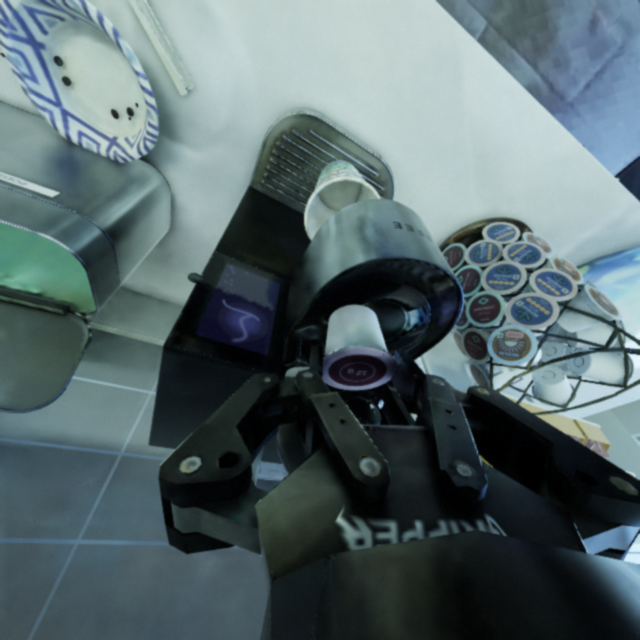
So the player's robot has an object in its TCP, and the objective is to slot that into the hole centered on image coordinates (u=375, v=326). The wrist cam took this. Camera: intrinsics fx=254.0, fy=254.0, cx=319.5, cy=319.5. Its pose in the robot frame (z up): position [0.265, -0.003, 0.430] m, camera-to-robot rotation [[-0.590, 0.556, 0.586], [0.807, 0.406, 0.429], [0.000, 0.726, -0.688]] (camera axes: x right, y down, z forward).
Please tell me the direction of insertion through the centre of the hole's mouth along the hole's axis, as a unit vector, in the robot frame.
[0.00, 0.00, -1.00]

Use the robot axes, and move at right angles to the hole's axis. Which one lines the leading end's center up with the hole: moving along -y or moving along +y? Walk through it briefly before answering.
Move right ≈ 17.0 mm, along [-0.76, 0.65, 0.00]
Move farther from the camera ≈ 14.2 mm, along [0.65, 0.76, 0.00]
y: 17.0 × 0.65 + 14.2 × 0.76 = 21.8 mm
=> +y

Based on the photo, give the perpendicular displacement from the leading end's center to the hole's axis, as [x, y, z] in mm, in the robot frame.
[-3.7, 21.8, 0.0]

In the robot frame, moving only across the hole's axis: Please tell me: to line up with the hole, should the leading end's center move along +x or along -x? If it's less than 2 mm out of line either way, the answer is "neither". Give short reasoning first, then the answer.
Move right ≈ 17.0 mm, along [-0.76, 0.65, 0.00]
Move farther from the camera ≈ 14.2 mm, along [0.65, 0.76, 0.00]
x: 17.0 × -0.76 + 14.2 × 0.65 = -3.7 mm
=> -x

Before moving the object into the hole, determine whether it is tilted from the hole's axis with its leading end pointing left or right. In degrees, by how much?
right, 1°

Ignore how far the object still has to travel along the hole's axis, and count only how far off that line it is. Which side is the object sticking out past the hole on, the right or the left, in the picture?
left

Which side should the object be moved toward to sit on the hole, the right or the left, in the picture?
right

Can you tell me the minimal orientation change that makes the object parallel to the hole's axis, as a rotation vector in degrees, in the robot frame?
[-1, 0, 0]

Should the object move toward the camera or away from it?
away

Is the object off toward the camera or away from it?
toward
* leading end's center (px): (352, 321)
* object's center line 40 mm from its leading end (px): (356, 366)
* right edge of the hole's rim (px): (410, 321)
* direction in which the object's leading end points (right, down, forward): [0.02, -0.72, 0.69]
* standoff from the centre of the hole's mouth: 3.8 mm
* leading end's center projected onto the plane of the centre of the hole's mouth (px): (352, 318)
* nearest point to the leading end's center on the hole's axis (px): (376, 330)
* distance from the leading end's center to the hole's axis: 22.1 mm
